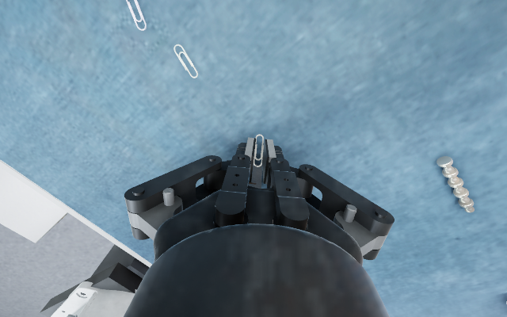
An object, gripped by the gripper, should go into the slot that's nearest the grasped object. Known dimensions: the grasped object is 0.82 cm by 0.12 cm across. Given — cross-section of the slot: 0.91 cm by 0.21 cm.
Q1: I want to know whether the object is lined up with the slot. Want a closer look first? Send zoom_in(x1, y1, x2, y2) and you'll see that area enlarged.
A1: zoom_in(200, 100, 300, 200)
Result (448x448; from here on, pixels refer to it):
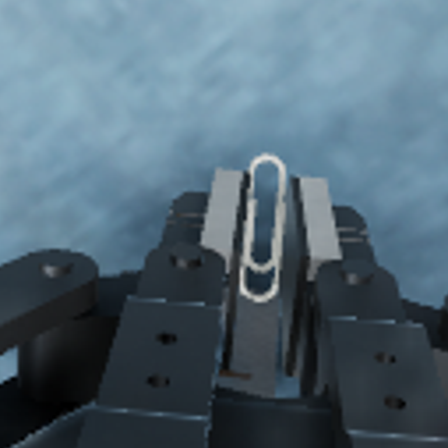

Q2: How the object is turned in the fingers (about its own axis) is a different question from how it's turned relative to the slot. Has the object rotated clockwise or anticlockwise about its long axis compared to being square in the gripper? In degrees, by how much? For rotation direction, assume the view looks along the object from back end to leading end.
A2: Hard to tell from this view: somewhere between 7 degrees clockwise and 28 degrees anticlockwise. A closer look or another angle would help.

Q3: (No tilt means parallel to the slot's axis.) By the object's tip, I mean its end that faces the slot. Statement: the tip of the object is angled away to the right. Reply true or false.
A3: true

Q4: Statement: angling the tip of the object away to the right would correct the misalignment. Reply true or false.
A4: false

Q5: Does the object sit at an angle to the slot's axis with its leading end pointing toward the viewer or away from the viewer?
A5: Toward

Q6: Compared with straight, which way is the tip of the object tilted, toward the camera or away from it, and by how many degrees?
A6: Toward the camera, 19°

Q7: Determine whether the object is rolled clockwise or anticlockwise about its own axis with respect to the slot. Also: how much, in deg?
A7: Unclear from this view: probably between 6 degrees clockwise and 29 degrees anticlockwise. A closer look or another angle would help.

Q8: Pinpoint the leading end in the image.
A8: [256, 301]

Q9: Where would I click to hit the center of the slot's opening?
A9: [230, 374]

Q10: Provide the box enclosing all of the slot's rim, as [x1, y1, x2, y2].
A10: [208, 367, 252, 380]

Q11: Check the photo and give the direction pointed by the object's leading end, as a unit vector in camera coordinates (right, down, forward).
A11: [-0.09, 0.98, 0.19]

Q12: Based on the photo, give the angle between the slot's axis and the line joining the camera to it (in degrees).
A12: 54 degrees

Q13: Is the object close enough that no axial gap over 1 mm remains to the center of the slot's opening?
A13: No

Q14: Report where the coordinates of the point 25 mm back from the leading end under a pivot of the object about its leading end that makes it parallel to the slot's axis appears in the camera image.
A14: [277, 186]

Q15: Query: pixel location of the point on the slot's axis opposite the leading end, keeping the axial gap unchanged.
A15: [242, 299]

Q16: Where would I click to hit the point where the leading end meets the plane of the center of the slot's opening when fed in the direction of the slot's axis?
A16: [243, 375]
